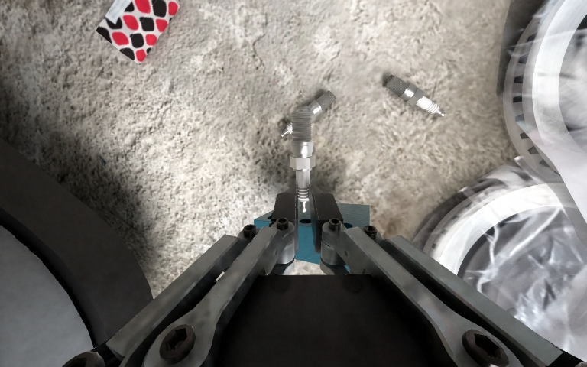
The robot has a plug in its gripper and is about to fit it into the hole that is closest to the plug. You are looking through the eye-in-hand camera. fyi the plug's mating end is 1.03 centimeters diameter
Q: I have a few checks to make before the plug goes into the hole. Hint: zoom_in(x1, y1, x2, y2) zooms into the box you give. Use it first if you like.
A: zoom_in(250, 150, 350, 250)
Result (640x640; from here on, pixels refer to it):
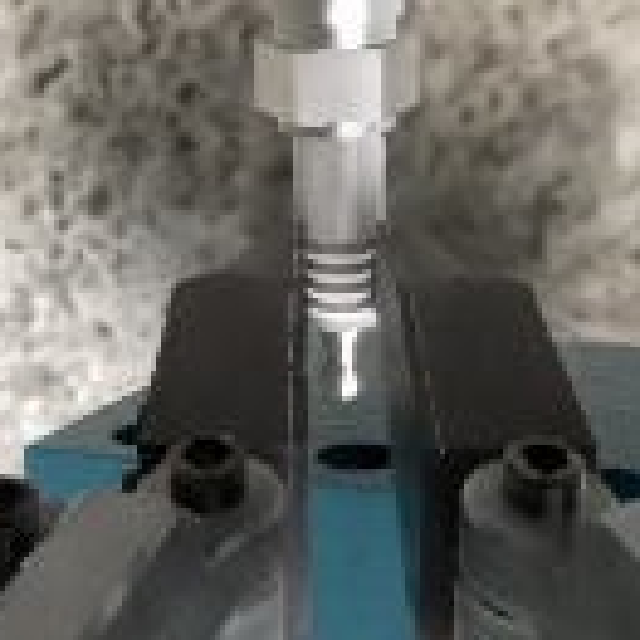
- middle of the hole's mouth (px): [358, 456]
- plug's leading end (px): [344, 386]
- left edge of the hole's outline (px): [314, 456]
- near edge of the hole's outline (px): [359, 471]
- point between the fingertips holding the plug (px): [338, 227]
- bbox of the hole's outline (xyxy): [314, 442, 402, 471]
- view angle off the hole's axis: 71 deg
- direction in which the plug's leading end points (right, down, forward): [0.04, 0.94, 0.33]
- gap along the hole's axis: 0.91 cm
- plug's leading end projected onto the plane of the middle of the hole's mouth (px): [346, 456]
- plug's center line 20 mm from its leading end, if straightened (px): [339, 228]
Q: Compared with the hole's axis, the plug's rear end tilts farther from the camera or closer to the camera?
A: closer
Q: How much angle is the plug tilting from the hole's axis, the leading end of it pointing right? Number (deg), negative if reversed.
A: 0
